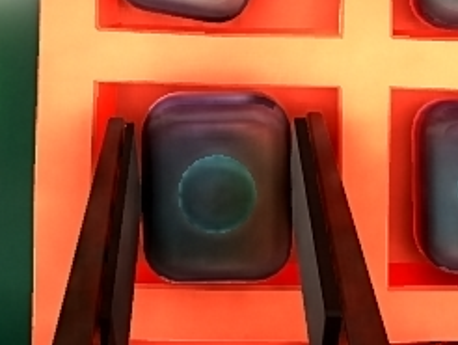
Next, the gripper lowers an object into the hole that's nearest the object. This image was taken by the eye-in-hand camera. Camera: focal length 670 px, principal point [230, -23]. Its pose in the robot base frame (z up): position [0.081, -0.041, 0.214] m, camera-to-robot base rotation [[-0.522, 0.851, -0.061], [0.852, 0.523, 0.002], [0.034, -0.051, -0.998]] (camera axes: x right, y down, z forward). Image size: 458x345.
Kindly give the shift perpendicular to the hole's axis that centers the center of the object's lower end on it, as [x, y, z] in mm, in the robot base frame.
[1.9, 1.4, 0.0]
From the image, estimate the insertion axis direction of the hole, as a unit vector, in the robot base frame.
[0.00, 0.00, -1.00]
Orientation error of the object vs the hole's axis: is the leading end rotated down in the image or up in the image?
up
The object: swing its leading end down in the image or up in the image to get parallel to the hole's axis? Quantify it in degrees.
down, 4°
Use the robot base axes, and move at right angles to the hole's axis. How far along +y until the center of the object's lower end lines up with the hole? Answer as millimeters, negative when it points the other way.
1.4
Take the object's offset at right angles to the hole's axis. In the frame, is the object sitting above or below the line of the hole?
Above
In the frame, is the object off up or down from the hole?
up
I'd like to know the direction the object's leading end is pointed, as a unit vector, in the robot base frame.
[-0.07, -0.03, -1.00]
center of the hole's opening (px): [217, 185]
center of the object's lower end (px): [217, 178]
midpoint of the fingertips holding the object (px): [216, 158]
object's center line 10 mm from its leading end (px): [217, 191]
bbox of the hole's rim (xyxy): [89, 81, 342, 289]
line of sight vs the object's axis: 18°
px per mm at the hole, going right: 3.6
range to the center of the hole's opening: 19.3 cm
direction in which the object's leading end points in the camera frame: [-0.02, -0.02, 1.00]
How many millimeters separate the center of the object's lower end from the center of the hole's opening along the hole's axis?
Unclear when looking along the axis: about 0 to 9 mm. A look from the side would help.
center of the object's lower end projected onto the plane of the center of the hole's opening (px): [217, 176]
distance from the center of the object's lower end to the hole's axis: 2.4 mm
